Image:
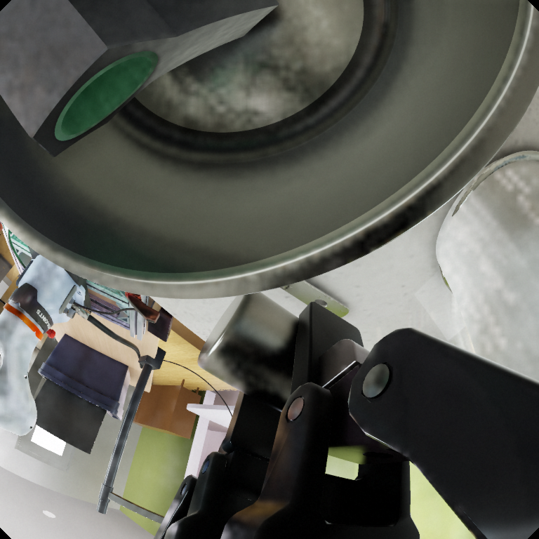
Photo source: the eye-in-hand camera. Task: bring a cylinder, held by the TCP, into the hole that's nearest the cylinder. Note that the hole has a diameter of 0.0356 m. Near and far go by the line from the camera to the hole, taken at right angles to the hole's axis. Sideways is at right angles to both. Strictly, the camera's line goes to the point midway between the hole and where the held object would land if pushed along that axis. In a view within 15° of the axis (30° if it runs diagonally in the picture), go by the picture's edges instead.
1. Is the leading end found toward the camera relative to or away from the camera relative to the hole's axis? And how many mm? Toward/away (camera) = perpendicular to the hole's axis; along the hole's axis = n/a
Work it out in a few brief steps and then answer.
Leading end at [221, 323], hole at [106, 96]
Gap along the axis ≈ 78.5 mm
Pushed straight in, it lands at [36, 130]
Its miss has a component of 21.5 px toward the camera
Scale that way ≈ 1.17 px/mm
Offset = 21.5 / 1.17 = 18.4 mm
So: toward, 18.4 mm

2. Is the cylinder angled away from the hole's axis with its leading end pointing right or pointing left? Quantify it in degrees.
left, 11°

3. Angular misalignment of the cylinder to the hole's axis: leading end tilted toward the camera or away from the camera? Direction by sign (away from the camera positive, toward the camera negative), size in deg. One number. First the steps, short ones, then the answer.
If it were straight, the cylinder would be seen about 124° from end-on
It's seen about 96° from end-on
Its rear end leans 124 - 96 = 28° toward the camera, so its leading end points away from the camera
So: 28
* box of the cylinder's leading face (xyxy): [195, 284, 249, 364]
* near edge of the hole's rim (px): [100, 75]
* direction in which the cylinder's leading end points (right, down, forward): [-0.81, -0.58, -0.14]
